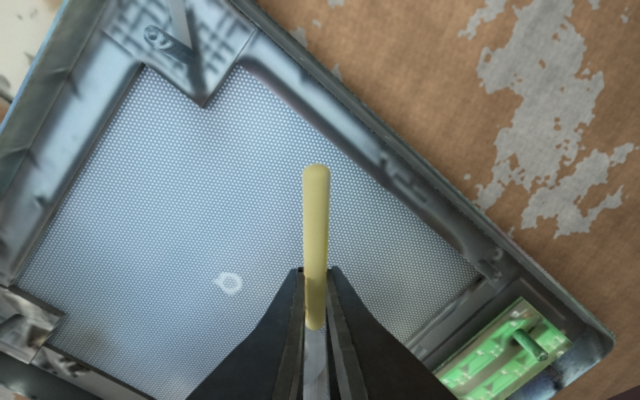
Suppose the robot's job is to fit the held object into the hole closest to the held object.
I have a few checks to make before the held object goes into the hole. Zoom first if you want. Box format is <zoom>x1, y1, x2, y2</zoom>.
<zoom>270, 280, 390, 400</zoom>
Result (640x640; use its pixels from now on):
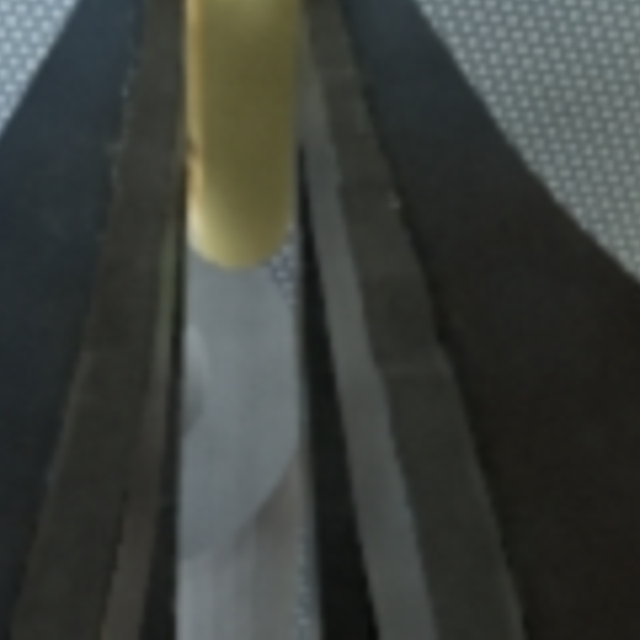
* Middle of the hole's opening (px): [133, 376]
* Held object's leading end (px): [237, 236]
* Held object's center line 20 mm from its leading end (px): [240, 46]
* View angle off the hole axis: 30°
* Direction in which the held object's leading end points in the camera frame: [-0.02, 0.88, 0.48]
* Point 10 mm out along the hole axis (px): [129, 303]
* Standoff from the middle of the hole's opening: 1.95 cm
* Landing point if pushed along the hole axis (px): [235, 386]
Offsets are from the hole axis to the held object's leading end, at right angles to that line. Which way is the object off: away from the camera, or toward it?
toward
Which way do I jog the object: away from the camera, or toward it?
away
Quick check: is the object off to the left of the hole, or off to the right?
It's off to the right.
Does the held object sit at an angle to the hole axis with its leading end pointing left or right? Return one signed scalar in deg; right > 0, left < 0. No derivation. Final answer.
0
